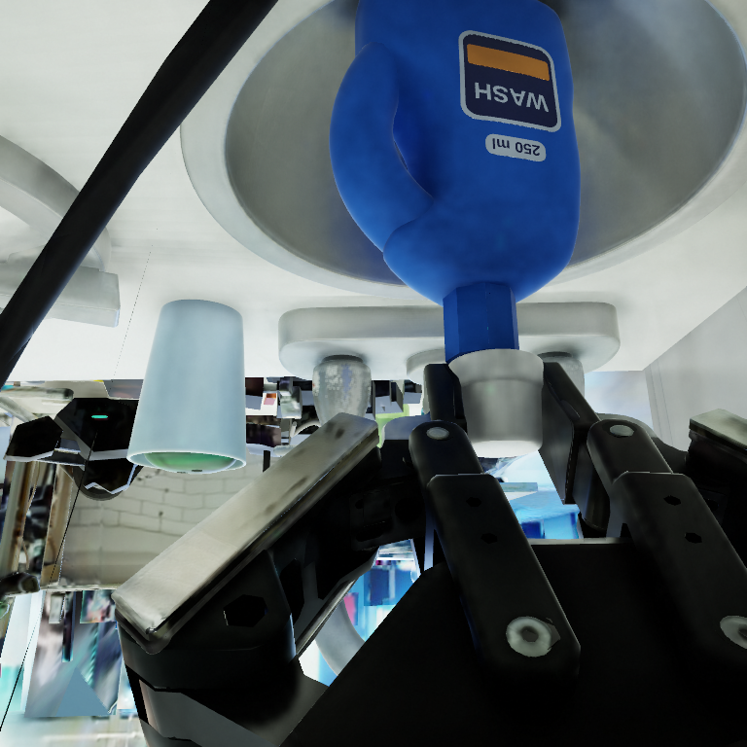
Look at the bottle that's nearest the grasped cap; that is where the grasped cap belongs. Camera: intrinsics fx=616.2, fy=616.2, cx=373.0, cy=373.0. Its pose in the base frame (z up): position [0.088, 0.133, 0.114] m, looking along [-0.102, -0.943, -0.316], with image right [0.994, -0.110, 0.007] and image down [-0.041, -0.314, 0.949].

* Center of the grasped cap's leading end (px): (494, 366)
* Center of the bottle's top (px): (482, 361)
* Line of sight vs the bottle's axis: 71°
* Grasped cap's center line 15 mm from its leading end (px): (497, 419)
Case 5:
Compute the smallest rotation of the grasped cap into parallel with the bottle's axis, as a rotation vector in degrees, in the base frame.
[2, 0, 0]
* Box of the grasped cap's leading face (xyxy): [447, 348, 542, 381]
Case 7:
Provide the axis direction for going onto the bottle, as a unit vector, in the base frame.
[0.00, 0.00, -1.00]
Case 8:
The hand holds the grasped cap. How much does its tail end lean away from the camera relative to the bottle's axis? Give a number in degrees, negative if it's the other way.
-2
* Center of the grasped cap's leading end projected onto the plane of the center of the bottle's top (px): (493, 361)
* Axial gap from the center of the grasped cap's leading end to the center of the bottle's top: 1.4 mm
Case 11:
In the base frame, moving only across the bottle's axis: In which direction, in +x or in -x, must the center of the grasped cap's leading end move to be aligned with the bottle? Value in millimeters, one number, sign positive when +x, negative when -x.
-3.0
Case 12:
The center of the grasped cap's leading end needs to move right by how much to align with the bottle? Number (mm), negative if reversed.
-3.0
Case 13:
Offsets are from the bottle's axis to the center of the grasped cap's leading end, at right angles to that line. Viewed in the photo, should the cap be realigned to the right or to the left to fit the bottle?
Left
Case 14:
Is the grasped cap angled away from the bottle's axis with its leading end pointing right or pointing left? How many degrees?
0°
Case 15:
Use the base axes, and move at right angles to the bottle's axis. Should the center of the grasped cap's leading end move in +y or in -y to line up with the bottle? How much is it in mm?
0.0 mm
